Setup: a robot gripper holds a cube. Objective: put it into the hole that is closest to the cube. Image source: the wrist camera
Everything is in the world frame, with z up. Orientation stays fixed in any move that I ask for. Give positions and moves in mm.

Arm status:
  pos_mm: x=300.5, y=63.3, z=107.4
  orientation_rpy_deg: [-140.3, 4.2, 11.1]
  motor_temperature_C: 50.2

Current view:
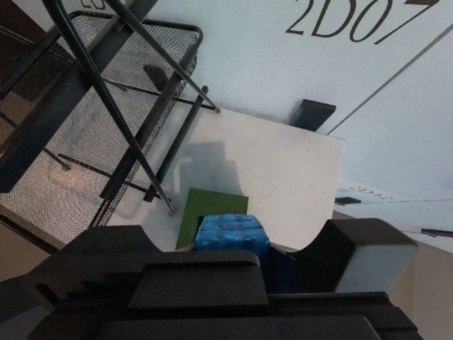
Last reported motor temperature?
50.2 C

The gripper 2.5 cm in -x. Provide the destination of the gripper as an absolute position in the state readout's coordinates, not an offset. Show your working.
Now at x=300.5, y=63.3, z=107.4
Move by x=-25.0, y=0.0, z=0.0
x: 300.5 - 25.0 = 275.5
y: 63.3 + 0.0 = 63.3
z: 107.4 + 0.0 = 107.4
Answer: x=275.5, y=63.3, z=107.4
